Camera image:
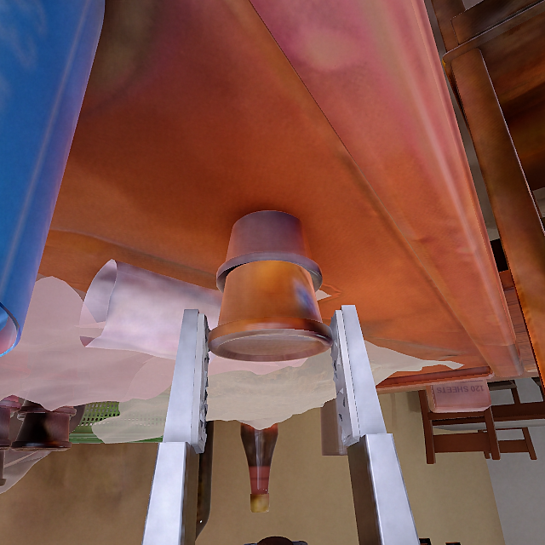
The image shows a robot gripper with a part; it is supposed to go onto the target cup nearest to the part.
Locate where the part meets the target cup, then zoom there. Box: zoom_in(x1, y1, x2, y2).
zoom_in(150, 170, 360, 380)
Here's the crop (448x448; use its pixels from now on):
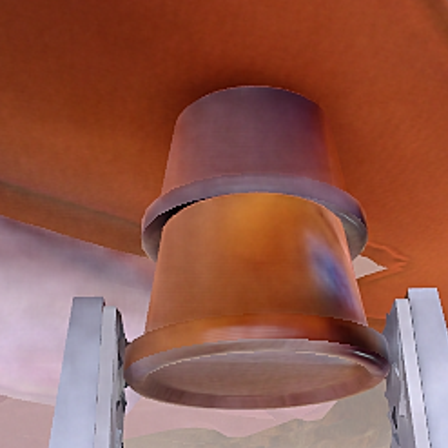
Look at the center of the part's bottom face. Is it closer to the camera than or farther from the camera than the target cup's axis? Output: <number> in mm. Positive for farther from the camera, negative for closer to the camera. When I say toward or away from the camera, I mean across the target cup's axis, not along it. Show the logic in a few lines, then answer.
Leading end at (252, 229), target cup at (255, 249)
Gap along the axis ≈ 1.9 mm
Pushed straight on, it lands at (252, 219)
Its miss has a component of 29.9 px closer to the camera
Scale that way ≈ 2.37 px/mm
Offset = 29.9 / 2.37 = 12.6 mm
Answer: -12.6
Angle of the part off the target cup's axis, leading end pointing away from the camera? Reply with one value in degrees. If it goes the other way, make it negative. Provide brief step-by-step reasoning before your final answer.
Leading end at (252, 229)
20 mm back along its center line: (256, 346)
If it were straight, that would be at (254, 346)
The difference has a component of 0.6 px farther from the camera
At about 1.88 px/mm, that's 0.6 / 1.88 = 0.3 mm
Its tail end leans asin(0.3 / 20) = 1° that way, so its leading end points closer to the camera
Answer: -1
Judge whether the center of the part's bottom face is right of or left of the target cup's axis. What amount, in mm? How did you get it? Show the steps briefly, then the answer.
Leading end at (252, 229), target cup at (255, 249)
Gap along the axis ≈ 1.9 mm
Pushed straight on, it lands at (252, 219)
Its miss has a component of 2.3 px left
Scale that way ≈ 5.72 px/mm
Offset = 2.3 / 5.72 = 0.4 mm
Answer: 0.4 mm left
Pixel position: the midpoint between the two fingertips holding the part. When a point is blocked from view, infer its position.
(255, 321)
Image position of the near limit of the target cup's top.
(254, 197)
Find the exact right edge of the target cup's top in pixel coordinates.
(368, 247)
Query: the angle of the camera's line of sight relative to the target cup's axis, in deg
67
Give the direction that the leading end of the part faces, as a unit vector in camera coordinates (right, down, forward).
[-0.03, -0.91, 0.42]
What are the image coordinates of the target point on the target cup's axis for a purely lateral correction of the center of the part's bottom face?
(255, 259)
